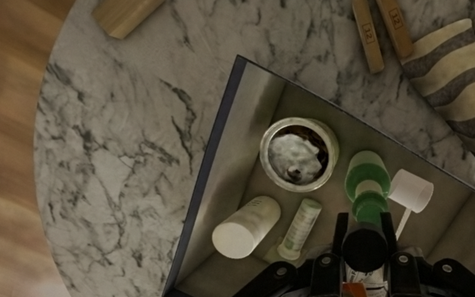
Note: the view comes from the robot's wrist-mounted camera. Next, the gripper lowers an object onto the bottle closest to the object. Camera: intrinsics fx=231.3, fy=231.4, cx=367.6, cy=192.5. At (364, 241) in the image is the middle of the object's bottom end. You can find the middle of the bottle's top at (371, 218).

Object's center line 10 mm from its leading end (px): (364, 248)
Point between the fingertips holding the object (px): (364, 224)
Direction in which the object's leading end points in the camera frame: [-0.01, -0.13, 0.99]
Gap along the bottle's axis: 37.1 mm
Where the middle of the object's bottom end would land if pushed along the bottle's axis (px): (364, 214)
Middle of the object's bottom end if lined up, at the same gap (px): (373, 246)
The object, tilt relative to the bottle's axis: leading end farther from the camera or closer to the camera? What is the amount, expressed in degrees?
Farther, 10°
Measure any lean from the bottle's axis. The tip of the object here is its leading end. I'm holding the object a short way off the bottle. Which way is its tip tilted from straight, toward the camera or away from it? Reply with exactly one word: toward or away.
away
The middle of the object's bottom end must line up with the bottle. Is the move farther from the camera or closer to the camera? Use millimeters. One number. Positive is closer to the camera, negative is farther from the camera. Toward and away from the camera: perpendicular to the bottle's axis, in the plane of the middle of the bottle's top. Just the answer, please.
-3.4
